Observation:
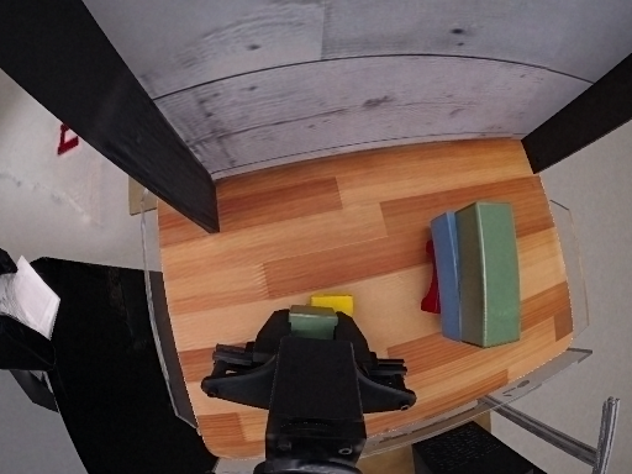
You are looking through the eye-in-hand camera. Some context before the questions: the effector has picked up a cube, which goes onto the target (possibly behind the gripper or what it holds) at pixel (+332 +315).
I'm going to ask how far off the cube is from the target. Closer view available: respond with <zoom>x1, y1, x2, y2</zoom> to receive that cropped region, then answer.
<zoom>220, 250, 360, 390</zoom>
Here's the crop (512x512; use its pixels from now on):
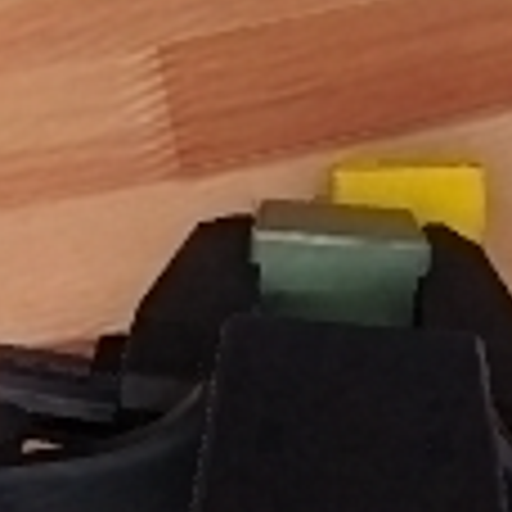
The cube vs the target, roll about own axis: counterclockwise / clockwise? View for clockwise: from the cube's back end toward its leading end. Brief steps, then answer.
Across its leading end, its midline runs from [254, 274] to [407, 284]
Matched to the target, that would run from [254, 280] to [408, 278]
So it's rolled about 5° clockwise
So: clockwise
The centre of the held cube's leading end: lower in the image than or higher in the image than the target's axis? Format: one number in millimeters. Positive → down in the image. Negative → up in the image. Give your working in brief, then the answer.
Leading end at [331, 279], target at [410, 239]
Gap along the axis ≈ 8.3 mm
Pushed straight on, it lands at [330, 274]
Its miss has a component of 34.2 px down in the image
Scale that way ≈ 5.12 px/mm
Offset = 34.2 / 5.12 = 6.7 mm
So: 6.7
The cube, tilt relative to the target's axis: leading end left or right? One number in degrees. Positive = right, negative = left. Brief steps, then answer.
Leading end at [331, 279]
20 mm back along its center line: [333, 309]
If it were straight, that would be at [332, 296]
The difference has a component of 0.4 px right
At about 5.99 px/mm, that's 0.4 / 5.99 = 0.1 mm
Its back end leans asin(0.1 / 20) = 0° that way
So: 0
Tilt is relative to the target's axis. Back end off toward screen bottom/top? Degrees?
Toward screen bottom, 6°
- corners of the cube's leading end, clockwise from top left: [259, 196], [414, 206], [401, 359], [249, 349]
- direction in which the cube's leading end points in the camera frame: [-0.03, 0.06, 1.00]
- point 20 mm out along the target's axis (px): [420, 250]
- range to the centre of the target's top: 21.0 cm
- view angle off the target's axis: 8 degrees
